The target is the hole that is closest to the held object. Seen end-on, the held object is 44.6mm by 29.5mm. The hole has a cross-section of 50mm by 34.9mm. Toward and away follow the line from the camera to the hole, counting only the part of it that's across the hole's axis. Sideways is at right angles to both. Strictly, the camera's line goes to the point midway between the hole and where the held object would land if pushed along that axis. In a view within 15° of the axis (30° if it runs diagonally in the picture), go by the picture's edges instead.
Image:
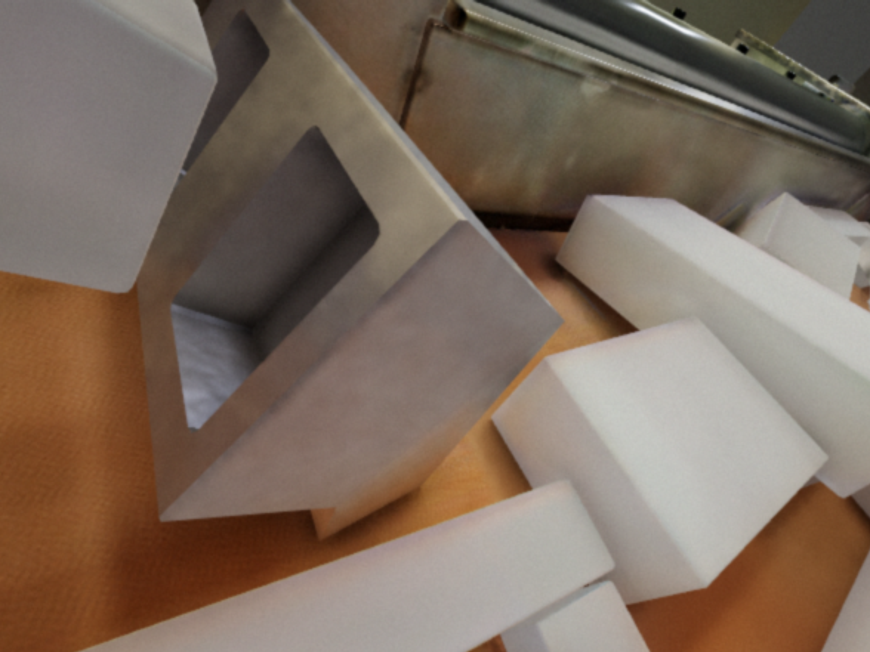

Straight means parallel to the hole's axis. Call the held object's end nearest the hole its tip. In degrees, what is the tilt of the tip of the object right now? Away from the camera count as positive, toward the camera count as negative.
-5°

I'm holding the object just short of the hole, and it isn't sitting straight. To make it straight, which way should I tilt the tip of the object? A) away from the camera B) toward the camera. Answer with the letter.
A

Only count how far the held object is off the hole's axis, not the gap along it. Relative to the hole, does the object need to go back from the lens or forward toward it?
Forward toward the lens, 20 mm.

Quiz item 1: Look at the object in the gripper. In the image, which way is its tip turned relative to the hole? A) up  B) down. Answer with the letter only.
A

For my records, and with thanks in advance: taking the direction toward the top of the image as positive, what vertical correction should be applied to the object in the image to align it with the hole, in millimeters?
-12 mm
